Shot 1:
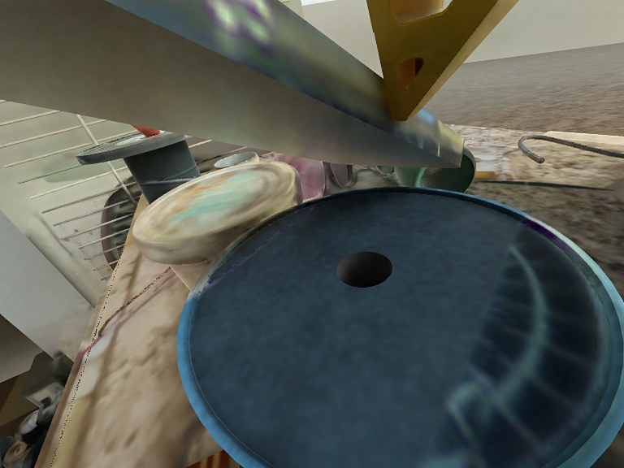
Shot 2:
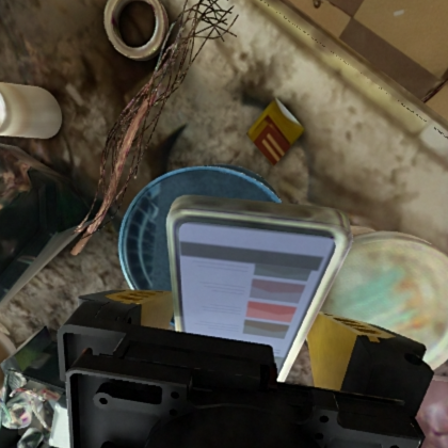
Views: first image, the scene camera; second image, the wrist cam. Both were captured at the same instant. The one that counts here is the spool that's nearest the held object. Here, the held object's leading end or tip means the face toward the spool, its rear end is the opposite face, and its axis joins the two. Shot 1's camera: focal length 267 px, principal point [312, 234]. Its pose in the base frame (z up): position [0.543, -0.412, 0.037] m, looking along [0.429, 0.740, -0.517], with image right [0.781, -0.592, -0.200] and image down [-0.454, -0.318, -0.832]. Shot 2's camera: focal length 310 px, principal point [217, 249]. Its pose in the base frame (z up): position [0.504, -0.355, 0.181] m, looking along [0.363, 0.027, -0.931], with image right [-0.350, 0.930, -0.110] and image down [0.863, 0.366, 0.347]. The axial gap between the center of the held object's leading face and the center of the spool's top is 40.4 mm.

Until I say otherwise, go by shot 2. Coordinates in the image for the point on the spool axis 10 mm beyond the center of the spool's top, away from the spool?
[204, 262]
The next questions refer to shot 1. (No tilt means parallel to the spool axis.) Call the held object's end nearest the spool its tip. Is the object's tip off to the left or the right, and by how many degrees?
The left, 16°
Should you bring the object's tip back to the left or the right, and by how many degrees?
The right, 16°
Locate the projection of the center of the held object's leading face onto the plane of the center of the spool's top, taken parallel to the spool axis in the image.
[323, 232]
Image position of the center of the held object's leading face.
[305, 144]
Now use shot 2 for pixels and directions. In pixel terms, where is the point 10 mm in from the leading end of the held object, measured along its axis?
[238, 323]
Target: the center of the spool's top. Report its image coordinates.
[206, 257]
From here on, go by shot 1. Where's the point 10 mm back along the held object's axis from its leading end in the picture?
[307, 116]
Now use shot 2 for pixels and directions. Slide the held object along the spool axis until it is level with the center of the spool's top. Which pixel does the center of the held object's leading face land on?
[242, 280]
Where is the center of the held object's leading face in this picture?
[240, 308]
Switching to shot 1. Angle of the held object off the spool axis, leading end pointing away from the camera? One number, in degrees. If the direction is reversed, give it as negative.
-21
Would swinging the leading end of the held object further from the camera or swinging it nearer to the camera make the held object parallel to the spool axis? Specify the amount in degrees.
21° further
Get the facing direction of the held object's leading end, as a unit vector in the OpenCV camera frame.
[-0.08, 0.98, 0.19]
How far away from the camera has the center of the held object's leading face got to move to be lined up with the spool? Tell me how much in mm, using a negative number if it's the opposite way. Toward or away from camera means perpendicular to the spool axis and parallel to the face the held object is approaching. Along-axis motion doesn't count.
-29.0
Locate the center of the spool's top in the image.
[362, 267]
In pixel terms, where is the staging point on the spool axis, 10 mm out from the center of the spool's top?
[359, 244]
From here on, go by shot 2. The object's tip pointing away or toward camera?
toward
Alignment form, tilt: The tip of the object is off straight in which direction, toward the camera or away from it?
The tip is off straight by 26° toward the camera.
